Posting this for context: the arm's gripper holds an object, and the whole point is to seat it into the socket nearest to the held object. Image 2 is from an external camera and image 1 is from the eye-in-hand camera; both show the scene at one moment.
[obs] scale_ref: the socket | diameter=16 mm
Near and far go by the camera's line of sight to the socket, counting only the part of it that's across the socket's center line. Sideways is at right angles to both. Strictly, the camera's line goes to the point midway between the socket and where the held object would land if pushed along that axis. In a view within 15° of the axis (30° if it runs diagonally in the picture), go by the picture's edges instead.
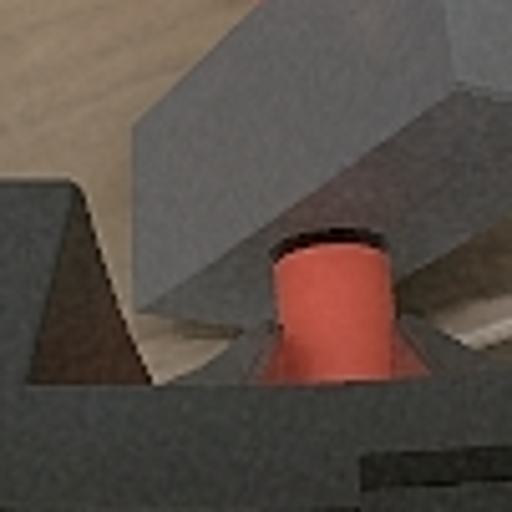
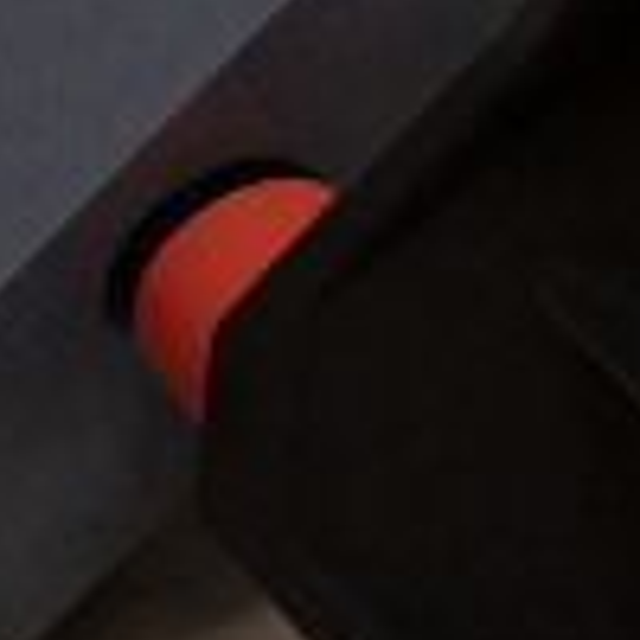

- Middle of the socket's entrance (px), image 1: [330, 250]
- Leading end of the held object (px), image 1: [331, 263]
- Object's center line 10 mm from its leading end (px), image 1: [338, 334]
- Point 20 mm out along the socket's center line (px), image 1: [344, 392]
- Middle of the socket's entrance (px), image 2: [219, 258]
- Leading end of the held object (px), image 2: [241, 271]
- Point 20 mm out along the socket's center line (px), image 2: [403, 497]
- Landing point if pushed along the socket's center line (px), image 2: [223, 248]
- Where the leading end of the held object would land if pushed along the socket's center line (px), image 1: [330, 248]
